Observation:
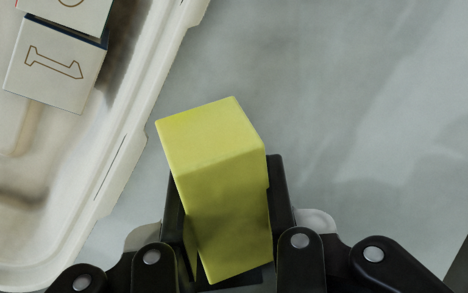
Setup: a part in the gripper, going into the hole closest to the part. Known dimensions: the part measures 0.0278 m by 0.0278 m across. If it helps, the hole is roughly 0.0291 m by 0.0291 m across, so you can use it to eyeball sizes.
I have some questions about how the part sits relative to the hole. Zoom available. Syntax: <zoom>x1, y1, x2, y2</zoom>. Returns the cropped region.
<zoom>110, 53, 350, 293</zoom>
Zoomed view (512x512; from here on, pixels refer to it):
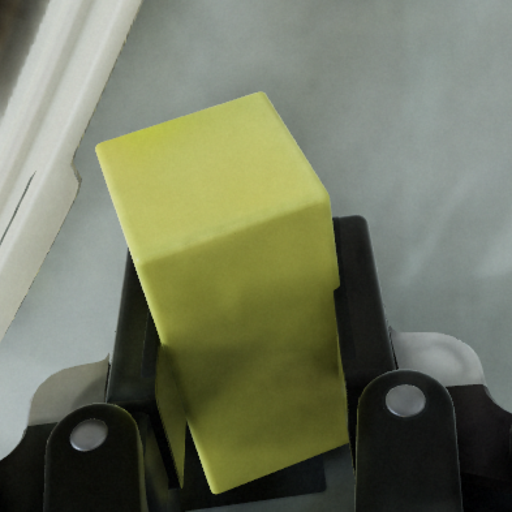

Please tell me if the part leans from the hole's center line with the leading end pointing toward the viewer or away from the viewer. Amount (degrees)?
1.0° away
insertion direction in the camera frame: [0.13, 0.74, 0.66]
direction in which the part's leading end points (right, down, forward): [0.13, 0.73, 0.67]

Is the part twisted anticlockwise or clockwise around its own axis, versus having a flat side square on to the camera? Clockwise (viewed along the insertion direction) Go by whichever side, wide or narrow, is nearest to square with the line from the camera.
anticlockwise
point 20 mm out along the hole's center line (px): (223, 367)

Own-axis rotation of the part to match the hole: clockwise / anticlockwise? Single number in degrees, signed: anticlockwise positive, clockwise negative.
-14.9
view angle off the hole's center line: 35.2°
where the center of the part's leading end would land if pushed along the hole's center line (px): (264, 419)
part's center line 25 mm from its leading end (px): (242, 323)

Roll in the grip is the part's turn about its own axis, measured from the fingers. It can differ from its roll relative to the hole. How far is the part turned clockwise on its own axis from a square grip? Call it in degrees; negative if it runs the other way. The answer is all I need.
-16.9

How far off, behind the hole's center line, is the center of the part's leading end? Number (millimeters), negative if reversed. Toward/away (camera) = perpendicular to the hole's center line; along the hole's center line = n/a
1.6

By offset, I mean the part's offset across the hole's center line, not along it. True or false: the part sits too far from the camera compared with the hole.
True
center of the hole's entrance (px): (240, 433)
